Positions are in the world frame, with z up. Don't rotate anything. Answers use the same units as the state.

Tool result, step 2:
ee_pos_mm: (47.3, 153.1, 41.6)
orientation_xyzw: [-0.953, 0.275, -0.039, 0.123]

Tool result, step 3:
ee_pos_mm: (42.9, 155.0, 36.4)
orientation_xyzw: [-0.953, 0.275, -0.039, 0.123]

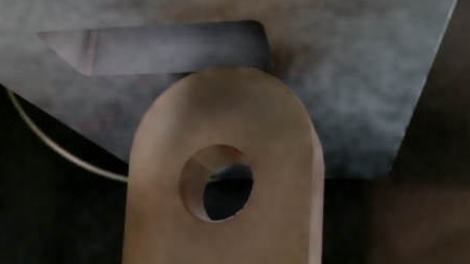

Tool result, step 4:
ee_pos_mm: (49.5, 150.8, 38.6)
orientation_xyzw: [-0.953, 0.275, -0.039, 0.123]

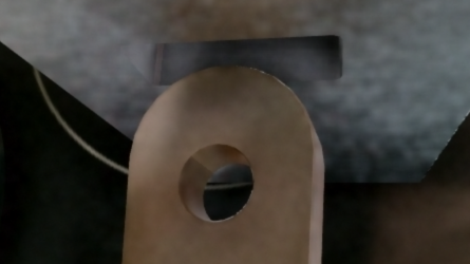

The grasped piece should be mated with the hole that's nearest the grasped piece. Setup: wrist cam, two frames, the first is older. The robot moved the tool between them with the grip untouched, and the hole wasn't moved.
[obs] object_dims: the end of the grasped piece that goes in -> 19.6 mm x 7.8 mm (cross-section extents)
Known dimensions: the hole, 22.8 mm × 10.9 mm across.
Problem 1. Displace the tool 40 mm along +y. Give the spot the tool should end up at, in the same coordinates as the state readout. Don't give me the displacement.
(49.5, 190.8, 38.6)

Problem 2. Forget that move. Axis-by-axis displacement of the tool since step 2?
(2.2, -2.3, -3.0)
